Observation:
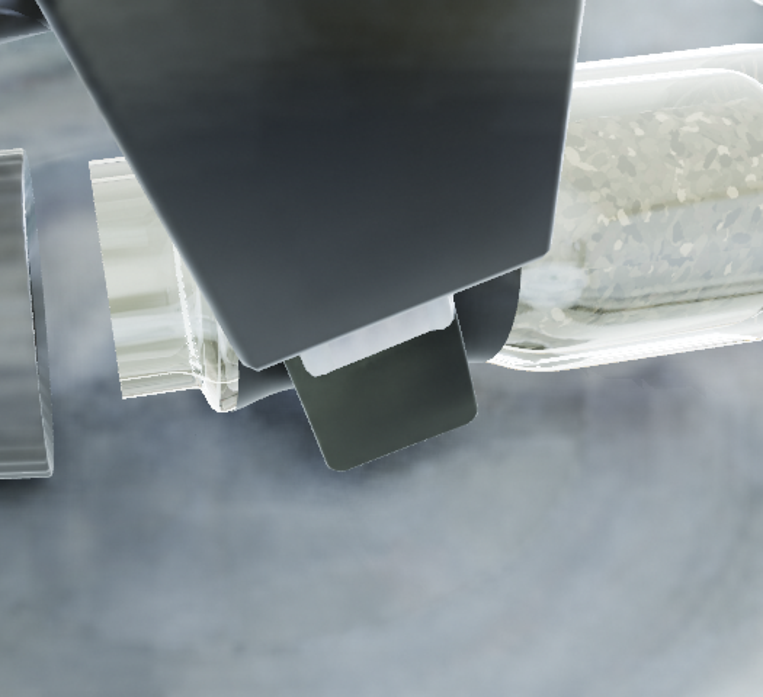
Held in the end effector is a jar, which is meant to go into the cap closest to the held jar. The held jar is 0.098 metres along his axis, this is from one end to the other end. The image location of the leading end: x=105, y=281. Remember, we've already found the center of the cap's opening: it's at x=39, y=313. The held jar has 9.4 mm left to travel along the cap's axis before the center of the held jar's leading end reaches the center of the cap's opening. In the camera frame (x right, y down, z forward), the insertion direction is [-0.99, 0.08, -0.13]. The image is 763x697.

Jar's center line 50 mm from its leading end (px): x=450, y=235
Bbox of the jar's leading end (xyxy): [88, 161, 121, 398]
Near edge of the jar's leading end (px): x=104, y=279
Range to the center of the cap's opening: 12.6 cm
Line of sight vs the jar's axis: 90 degrees
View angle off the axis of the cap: 88 degrees
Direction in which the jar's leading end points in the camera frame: [-0.99, 0.14, -0.09]
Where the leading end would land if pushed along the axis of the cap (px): x=37, y=285
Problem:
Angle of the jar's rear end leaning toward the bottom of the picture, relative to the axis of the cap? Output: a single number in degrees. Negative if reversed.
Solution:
-4
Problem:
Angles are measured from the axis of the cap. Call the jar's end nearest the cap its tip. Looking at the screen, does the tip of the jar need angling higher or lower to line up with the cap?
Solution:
Higher
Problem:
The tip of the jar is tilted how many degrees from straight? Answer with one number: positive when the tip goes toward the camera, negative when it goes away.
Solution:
-2°
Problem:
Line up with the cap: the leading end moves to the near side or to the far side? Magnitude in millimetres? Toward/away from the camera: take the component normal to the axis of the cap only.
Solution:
Unclear from this view: probably between 5 mm to the near side and 13 mm to the far side. A closer look or another angle would help.
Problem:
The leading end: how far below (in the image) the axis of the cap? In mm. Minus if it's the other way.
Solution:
-4
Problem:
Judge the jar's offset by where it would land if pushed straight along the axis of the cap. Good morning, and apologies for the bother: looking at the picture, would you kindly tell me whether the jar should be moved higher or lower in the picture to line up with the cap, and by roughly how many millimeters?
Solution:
Lower, by 4 mm
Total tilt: 4 degrees
